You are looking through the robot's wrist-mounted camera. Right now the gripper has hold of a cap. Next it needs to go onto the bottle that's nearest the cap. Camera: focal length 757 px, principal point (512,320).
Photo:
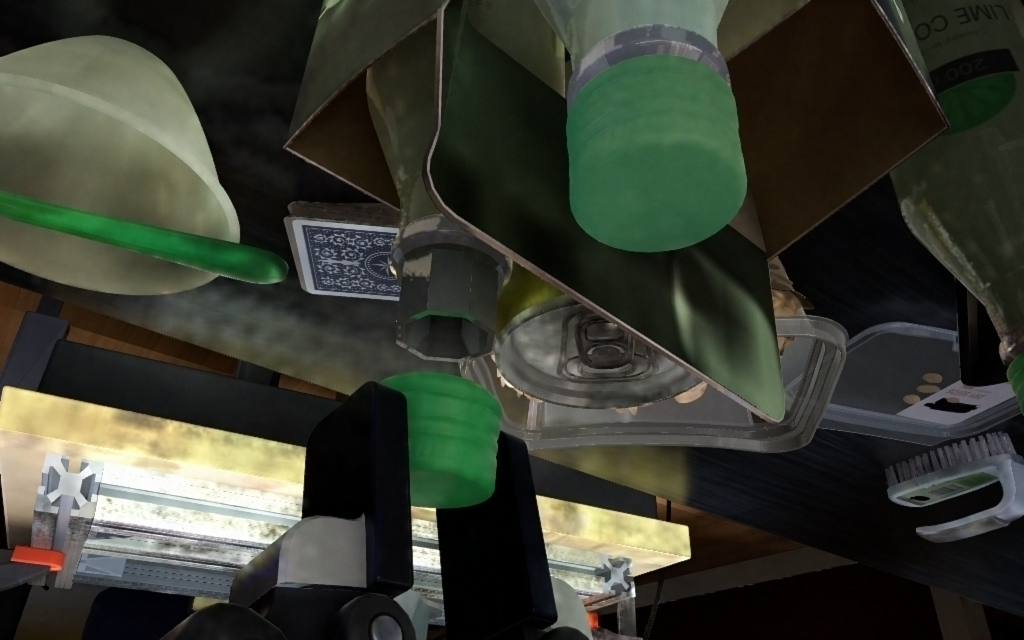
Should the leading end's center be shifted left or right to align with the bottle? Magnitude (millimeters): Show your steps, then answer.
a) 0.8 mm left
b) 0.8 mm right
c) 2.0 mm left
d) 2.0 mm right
Leading end at (435,397), bottle at (444,337)
Gap along the axis ≈ 12.1 mm
Pushed straight on, it lands at (440,343)
Its miss has a component of 4.0 px left
Scale that way ≈ 5.05 px/mm
Offset = 4.0 / 5.05 = 0.8 mm
So: b
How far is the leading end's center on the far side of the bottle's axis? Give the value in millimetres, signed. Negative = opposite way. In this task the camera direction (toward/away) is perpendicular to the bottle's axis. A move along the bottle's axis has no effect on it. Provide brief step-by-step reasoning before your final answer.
Leading end at (435,397), bottle at (444,337)
Gap along the axis ≈ 12.1 mm
Pushed straight on, it lands at (440,343)
Its miss has a component of 5.9 px away from the camera
Scale that way ≈ 2.52 px/mm
Offset = 5.9 / 2.52 = 2.3 mm
So: 2.3
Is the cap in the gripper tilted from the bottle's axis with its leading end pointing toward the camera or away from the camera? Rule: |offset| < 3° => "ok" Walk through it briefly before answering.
Leading end at (435,397)
10 mm back along its center line: (429,447)
If it were straight, that would be at (431,446)
The difference has a component of 0.8 px away from the camera
At about 2.07 px/mm, that's 0.8 / 2.07 = 0.4 mm
Its back end leans asin(0.4 / 10) = 2° that way, so its leading end points toward the camera
So: ok
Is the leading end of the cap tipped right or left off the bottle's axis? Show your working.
Leading end at (435,397)
10 mm back along its center line: (429,447)
If it were straight, that would be at (431,446)
The difference has a component of 1.8 px left
At about 5.44 px/mm, that's 1.8 / 5.44 = 0.3 mm
Its back end leans asin(0.3 / 10) = 2° that way, so its leading end points right
So: Right
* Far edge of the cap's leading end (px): (433,422)
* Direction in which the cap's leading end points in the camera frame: [0.07, -0.87, 0.50]
